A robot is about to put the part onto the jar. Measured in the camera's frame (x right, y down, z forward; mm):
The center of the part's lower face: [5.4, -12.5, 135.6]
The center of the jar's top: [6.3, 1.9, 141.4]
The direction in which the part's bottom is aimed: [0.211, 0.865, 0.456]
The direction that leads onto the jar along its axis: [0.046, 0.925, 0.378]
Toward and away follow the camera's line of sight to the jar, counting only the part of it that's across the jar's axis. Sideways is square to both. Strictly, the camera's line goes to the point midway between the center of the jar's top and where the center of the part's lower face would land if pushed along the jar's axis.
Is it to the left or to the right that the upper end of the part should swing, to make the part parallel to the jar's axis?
Right
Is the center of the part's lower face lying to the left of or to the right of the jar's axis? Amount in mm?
0 mm
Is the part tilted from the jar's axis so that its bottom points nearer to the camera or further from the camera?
Further
